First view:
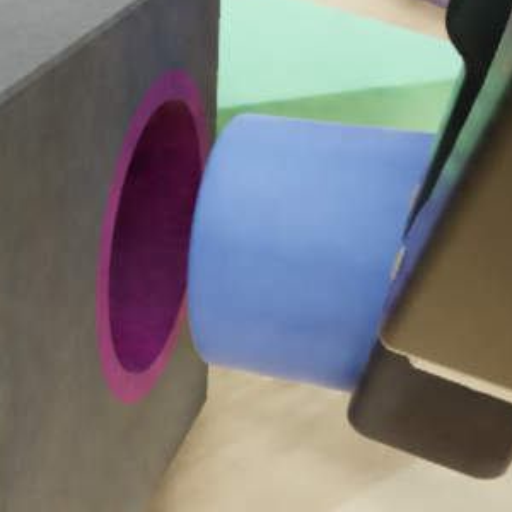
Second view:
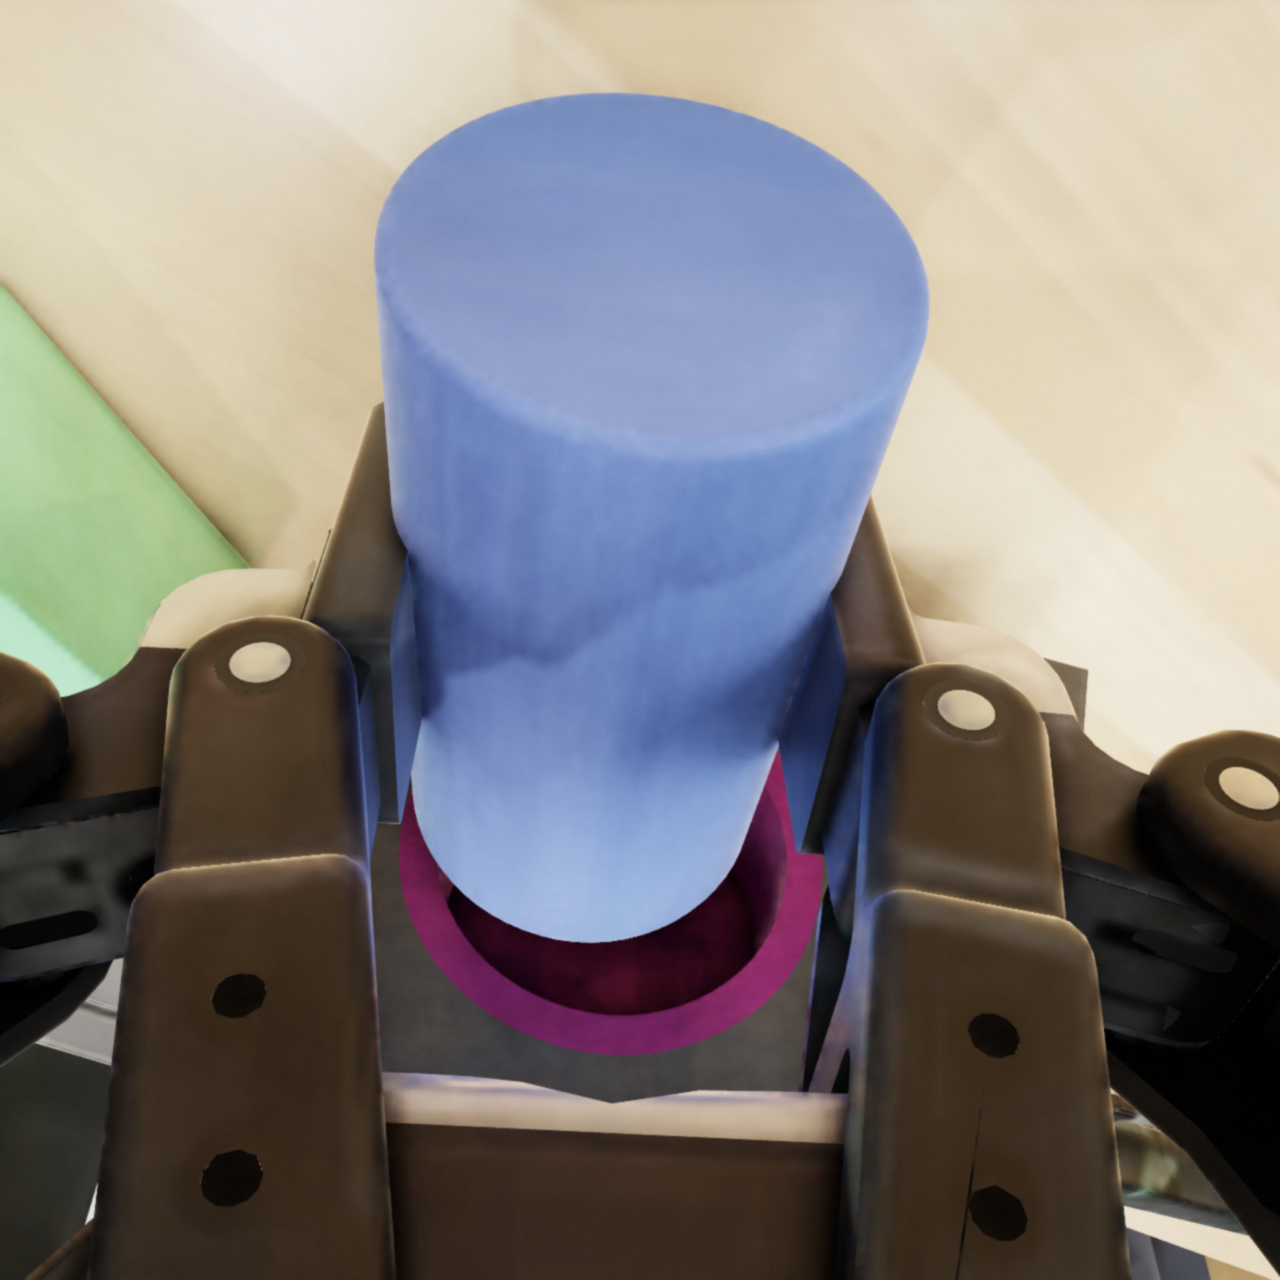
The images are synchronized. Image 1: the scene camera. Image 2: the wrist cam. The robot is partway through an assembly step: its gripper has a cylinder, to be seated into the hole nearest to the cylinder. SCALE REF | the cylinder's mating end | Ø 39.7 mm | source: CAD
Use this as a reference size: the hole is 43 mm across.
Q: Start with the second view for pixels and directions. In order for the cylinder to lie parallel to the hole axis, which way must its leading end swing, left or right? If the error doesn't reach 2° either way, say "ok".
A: ok

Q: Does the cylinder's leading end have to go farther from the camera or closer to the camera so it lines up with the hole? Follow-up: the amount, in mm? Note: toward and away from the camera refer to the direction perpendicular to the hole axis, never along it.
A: 1.9 mm closer

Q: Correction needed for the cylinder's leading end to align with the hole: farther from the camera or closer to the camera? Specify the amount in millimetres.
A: 1.9 mm closer

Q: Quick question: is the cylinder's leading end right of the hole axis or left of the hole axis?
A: Left

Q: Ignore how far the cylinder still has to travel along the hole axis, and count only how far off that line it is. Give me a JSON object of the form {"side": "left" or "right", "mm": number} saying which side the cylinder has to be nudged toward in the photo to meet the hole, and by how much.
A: {"side": "right", "mm": 4.5}

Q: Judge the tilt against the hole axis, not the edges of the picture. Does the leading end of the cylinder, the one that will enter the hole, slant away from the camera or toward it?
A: away
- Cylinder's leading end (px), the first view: (226, 239)
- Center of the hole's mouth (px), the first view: (159, 236)
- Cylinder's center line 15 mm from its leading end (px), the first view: (323, 252)
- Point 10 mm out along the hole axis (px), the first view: (222, 247)
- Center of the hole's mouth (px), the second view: (613, 843)
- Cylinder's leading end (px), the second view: (583, 785)
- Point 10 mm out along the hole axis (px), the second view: (620, 800)
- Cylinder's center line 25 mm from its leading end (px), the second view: (599, 663)
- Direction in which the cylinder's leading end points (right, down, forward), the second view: [-0.10, 0.59, 0.80]
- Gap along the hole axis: 9.3 mm
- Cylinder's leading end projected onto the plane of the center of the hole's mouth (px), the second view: (579, 825)
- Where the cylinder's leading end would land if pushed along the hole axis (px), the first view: (169, 230)

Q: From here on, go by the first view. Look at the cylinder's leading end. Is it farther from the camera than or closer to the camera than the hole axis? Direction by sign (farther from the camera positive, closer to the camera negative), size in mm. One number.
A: 4.6

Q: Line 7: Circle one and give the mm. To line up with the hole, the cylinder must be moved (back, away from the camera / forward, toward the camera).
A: Forward, toward the camera, 4.6 mm
